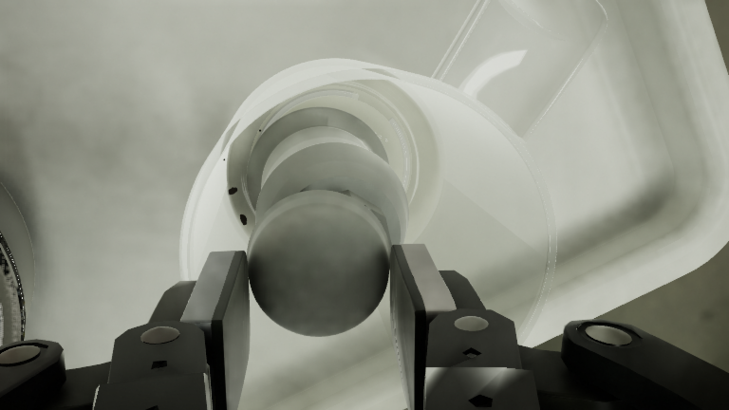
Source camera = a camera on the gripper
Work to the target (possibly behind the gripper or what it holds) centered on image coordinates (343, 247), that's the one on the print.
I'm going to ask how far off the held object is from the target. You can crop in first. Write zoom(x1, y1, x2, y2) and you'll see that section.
zoom(140, 80, 450, 390)
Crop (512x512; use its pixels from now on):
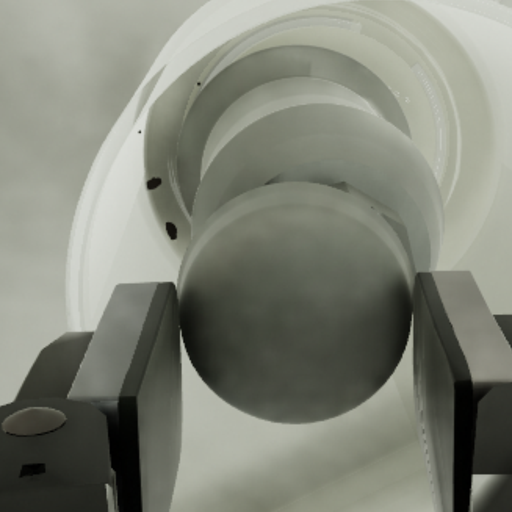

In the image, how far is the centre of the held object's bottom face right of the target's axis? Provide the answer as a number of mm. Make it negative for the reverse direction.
-5.8

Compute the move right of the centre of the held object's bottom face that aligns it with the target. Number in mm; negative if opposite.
5.8

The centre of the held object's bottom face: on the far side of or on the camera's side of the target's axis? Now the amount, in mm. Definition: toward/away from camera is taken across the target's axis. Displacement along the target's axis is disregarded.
camera's side, 5.3 mm

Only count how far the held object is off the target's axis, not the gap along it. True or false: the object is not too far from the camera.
True

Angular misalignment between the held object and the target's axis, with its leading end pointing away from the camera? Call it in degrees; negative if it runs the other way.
2

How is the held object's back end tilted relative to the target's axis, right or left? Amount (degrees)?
left, 4 degrees

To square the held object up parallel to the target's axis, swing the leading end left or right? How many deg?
left, 4 degrees

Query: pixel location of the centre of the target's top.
(336, 277)

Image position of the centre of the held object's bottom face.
(296, 297)

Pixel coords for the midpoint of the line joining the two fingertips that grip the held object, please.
(296, 342)

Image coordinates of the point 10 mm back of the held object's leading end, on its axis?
(296, 324)

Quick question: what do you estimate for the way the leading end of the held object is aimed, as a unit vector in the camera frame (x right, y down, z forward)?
[-0.05, -0.26, 0.96]

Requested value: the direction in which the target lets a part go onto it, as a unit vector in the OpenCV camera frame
[-0.14, -0.27, 0.95]

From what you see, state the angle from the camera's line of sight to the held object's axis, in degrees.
19 degrees

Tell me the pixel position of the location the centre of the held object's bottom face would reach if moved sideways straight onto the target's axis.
(351, 321)

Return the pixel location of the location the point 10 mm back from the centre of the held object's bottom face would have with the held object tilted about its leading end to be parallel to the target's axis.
(303, 325)
